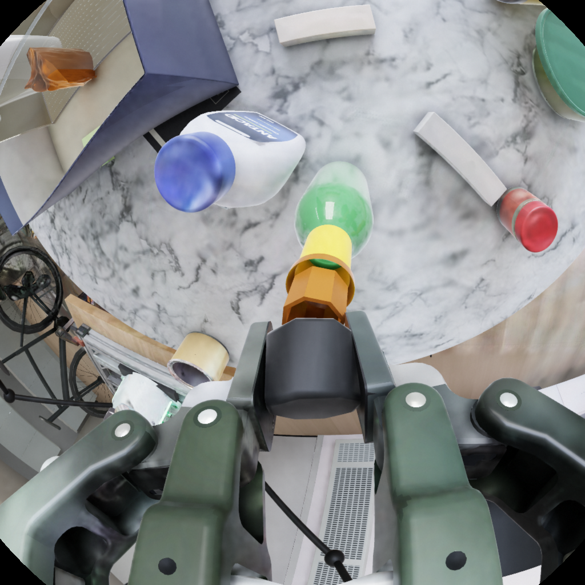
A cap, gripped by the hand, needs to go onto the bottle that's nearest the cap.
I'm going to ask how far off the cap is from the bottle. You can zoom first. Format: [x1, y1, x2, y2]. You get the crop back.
[190, 230, 380, 420]
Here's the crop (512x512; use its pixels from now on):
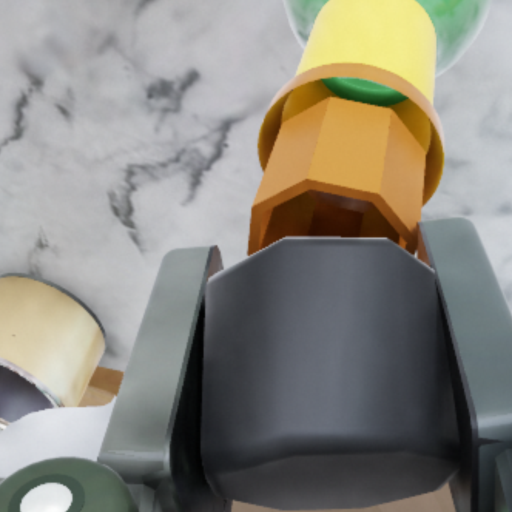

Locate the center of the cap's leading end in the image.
(324, 294)

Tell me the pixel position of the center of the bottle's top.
(329, 249)

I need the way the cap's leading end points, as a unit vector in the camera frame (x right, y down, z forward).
[-0.02, -0.77, 0.64]

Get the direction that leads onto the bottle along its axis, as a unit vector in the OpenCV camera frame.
[0.21, -0.60, 0.77]

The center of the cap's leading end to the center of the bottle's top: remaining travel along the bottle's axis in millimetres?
10 mm

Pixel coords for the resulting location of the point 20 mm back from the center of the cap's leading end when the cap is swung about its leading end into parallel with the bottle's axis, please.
(287, 451)

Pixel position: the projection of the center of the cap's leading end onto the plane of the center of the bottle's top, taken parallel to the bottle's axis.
(337, 232)

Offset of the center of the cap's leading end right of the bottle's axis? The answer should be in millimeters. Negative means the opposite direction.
0

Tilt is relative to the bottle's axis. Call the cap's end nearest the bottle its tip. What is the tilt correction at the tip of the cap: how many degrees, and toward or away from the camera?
11° away from the camera

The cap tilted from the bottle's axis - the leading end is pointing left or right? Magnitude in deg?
Left, 14°

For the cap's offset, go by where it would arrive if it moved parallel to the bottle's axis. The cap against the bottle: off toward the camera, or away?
toward the camera

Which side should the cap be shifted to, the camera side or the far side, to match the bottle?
The far side, 3 mm.
